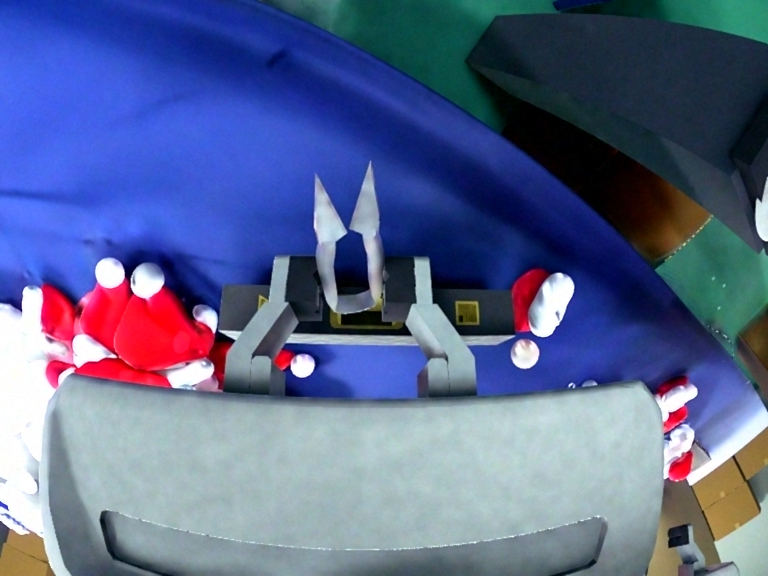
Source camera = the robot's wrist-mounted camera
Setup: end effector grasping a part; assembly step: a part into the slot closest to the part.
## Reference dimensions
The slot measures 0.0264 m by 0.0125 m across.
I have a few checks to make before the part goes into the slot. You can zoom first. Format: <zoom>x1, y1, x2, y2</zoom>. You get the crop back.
<zoom>280, 200, 430, 350</zoom>
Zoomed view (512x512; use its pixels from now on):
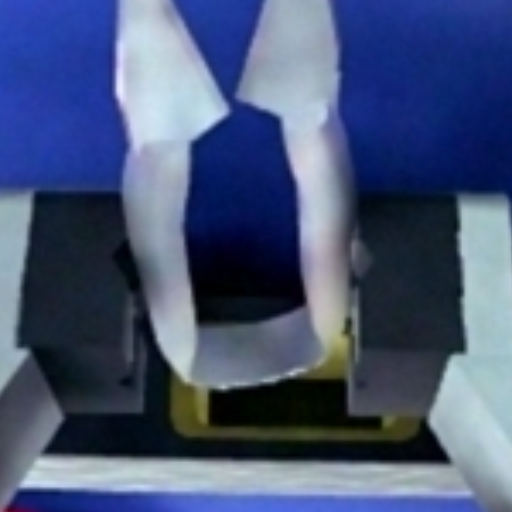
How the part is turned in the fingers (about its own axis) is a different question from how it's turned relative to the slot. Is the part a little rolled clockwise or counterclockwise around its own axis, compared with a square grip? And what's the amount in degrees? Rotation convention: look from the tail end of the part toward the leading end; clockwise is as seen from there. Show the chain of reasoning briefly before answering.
Across its leading end, its midline runs from [215, 361] to [293, 348]
Square in the fingers, that would run from [214, 354] to [293, 355]
So it's rolled about 11° counterclockwise
Answer: 11° counterclockwise
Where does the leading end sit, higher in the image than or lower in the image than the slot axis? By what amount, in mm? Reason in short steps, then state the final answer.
Leading end at [254, 354], slot at [297, 381]
Gap along the axis ≈ 2.2 mm
Pushed straight in, it lands at [254, 359]
Its miss has a component of 21.4 px up in the image
Scale that way ≈ 7.37 px/mm
Offset = 21.4 / 7.37 = 2.9 mm
Answer: 2.9 mm higher
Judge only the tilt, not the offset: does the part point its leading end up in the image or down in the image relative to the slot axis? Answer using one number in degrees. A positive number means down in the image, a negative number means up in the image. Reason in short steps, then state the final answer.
Leading end at [254, 354]
50 mm back along its center line: [241, 209]
If it were straight, that would be at [242, 214]
The difference has a component of 5.7 px up in the image
At about 10.13 px/mm, that's 5.7 / 10.13 = 0.6 mm
Its tail end leans asin(0.6 / 50) = 1° that way, so its leading end points down in the image
Answer: 1
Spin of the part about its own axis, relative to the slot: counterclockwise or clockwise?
counterclockwise
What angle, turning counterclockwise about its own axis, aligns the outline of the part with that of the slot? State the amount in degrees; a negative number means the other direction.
-11
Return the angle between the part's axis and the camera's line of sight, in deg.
16
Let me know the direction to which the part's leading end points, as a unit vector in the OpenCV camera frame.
[-0.05, 0.31, 0.95]
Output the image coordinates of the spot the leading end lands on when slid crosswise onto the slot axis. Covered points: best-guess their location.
[297, 377]
